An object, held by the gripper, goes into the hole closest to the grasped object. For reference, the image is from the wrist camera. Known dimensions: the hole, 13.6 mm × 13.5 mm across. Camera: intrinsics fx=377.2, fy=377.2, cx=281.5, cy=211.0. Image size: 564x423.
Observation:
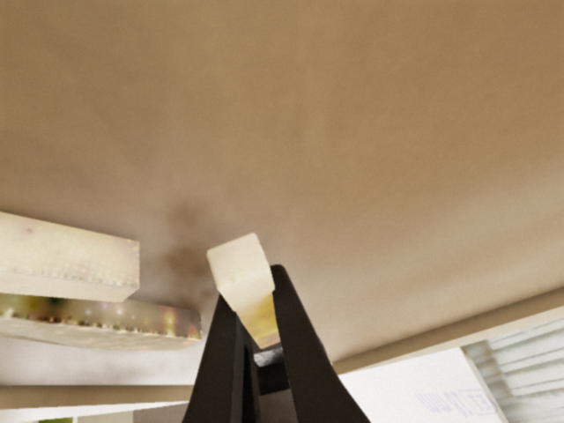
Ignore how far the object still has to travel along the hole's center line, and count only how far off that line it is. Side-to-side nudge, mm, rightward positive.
-2.7 mm
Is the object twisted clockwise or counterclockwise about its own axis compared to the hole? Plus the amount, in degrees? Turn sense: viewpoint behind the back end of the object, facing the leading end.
Counterclockwise, 12°
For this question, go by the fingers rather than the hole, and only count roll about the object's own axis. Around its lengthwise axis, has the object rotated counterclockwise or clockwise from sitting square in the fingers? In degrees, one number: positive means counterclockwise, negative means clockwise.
12
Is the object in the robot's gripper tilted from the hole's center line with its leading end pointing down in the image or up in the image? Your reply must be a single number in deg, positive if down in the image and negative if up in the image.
3
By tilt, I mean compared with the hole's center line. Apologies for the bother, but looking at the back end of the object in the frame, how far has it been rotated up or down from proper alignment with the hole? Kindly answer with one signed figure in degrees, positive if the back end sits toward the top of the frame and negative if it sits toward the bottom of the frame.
+3°
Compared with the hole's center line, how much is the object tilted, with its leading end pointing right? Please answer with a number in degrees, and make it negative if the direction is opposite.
1
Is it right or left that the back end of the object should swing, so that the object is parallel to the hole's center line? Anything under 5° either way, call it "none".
none
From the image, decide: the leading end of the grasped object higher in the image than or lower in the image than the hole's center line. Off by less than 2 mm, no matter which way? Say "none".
Higher
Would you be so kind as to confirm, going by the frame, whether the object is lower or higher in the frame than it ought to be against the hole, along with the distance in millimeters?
Higher, 8.7 mm
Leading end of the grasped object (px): (269, 329)
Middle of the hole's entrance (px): (268, 371)
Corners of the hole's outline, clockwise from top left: (246, 355), (284, 347), (291, 389), (251, 397)
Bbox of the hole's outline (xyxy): [246, 347, 291, 397]
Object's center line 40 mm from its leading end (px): (244, 273)
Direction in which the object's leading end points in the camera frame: [0.11, 0.56, 0.82]
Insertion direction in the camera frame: [0.09, 0.52, 0.85]
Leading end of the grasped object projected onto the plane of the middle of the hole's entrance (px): (276, 345)
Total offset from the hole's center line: 9.1 mm
